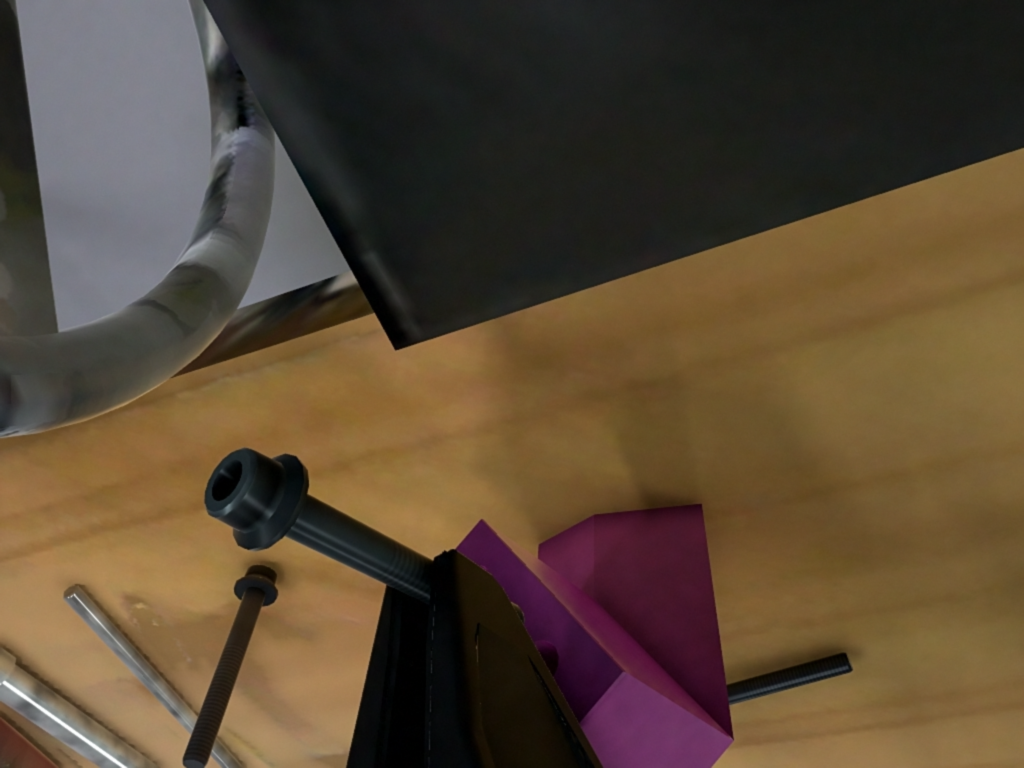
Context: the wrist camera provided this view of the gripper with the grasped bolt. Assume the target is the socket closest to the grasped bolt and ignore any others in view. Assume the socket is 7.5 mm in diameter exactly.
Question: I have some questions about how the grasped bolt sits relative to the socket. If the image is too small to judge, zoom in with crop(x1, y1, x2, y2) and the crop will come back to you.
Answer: crop(370, 538, 600, 768)
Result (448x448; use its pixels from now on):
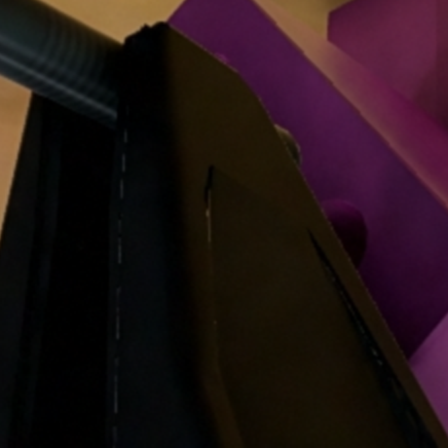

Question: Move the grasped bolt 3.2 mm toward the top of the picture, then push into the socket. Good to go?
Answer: Not yet. That move goes the wrong way. Swing the grasped bolt's back end 3 degrees toward the top of the picture, pivoting on its leading end. Move the grasped bolt 3.2 mm toward the bottom of the picture. Then push it straight in.

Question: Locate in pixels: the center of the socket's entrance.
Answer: [328, 243]

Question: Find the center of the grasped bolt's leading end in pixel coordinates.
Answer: [276, 166]

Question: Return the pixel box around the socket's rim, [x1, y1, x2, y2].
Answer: [291, 199, 367, 288]

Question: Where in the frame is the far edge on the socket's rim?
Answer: [297, 225]

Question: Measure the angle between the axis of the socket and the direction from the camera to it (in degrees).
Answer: 36 degrees

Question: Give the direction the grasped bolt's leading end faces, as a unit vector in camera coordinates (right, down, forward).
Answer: [0.58, 0.48, 0.65]

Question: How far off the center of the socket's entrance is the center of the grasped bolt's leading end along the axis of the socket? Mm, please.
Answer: 10.6 mm

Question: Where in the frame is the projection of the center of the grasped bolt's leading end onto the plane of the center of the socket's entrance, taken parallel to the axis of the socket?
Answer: [343, 206]
